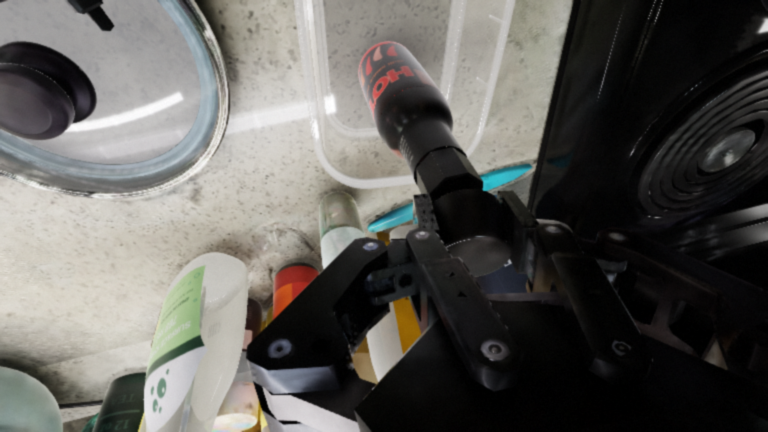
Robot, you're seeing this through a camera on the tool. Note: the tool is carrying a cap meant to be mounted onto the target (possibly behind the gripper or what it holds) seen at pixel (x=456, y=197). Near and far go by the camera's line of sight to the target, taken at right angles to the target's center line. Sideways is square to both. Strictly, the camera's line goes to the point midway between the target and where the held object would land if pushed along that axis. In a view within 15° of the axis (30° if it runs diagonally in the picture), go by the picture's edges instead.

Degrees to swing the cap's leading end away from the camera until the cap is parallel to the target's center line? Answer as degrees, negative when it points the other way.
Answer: 1
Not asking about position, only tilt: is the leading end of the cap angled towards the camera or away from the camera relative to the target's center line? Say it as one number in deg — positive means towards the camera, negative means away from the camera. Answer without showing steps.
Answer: 1
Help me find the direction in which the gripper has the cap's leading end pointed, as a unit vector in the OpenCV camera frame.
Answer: [-0.02, -0.77, 0.64]
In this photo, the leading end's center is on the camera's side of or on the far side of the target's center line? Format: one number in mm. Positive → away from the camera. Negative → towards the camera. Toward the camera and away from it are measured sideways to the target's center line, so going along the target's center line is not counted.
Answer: 2
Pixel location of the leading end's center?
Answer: (462, 213)
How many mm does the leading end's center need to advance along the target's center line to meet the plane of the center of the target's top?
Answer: 9 mm
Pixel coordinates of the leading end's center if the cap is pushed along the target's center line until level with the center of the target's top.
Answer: (455, 200)
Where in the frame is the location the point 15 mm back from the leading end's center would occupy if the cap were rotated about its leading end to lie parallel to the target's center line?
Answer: (474, 236)
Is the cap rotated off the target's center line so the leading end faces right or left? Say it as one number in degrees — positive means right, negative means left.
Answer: 13
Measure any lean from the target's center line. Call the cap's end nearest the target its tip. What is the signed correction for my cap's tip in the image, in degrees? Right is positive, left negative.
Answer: -13°
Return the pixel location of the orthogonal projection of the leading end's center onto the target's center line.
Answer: (463, 210)
